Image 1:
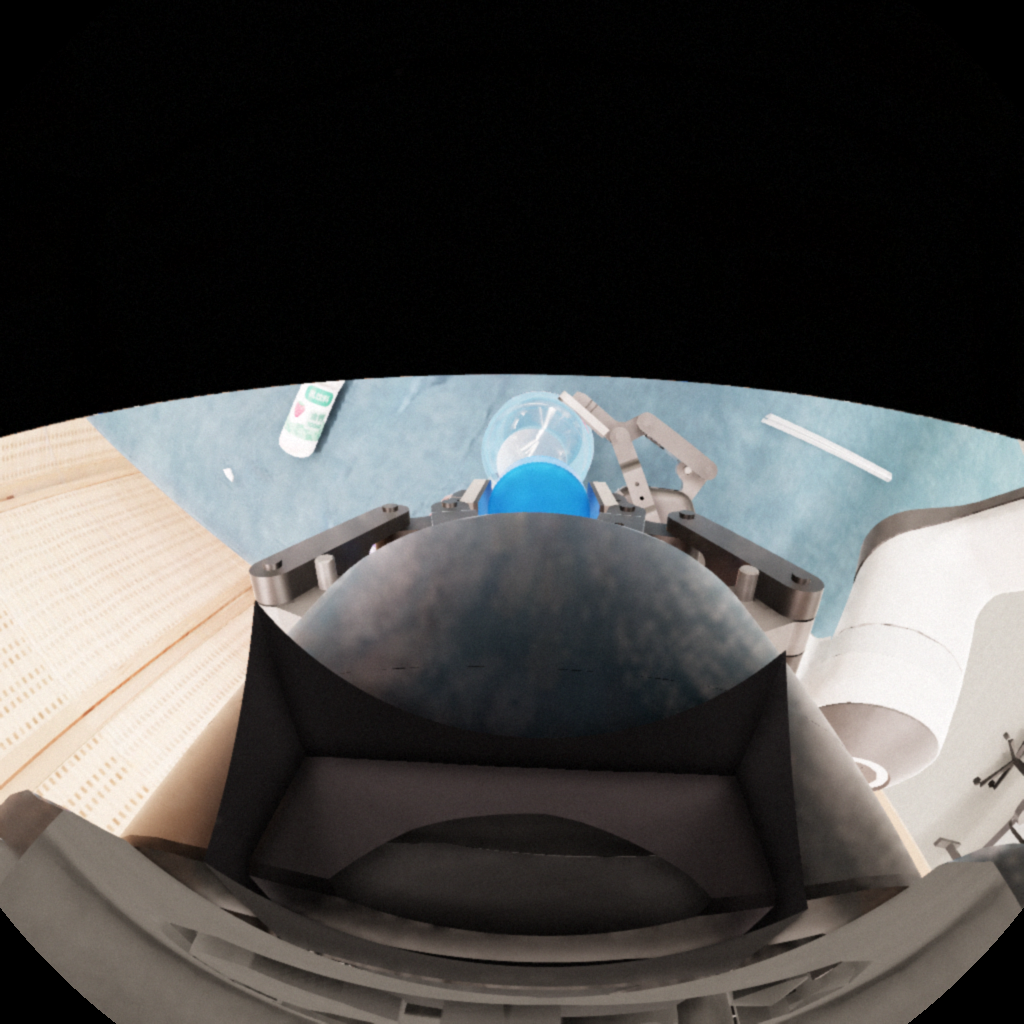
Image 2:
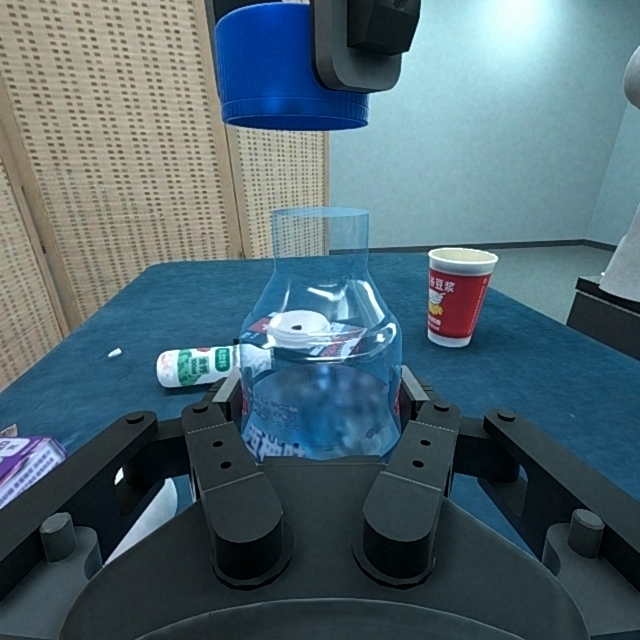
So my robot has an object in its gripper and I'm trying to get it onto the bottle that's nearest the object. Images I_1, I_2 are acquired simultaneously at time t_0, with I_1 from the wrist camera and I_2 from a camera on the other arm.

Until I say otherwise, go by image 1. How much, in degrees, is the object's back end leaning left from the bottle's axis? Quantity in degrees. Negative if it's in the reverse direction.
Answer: -1
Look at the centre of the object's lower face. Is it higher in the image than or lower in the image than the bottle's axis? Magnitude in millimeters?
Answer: lower, 13 mm
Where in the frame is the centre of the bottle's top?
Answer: (531, 463)
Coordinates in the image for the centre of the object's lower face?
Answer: (539, 502)
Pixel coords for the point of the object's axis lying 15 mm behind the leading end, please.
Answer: (538, 511)
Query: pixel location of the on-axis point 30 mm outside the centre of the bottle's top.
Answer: (527, 474)
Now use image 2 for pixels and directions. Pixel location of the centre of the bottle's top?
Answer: (320, 210)
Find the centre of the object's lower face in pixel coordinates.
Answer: (296, 124)
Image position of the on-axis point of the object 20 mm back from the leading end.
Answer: (294, 35)
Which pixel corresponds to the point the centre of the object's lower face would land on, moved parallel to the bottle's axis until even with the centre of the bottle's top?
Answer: (299, 215)
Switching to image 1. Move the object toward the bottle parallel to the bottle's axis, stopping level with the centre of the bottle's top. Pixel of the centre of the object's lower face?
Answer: (541, 490)
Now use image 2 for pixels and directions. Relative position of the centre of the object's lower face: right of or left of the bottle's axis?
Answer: left
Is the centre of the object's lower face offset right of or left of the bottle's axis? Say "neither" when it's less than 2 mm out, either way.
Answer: left
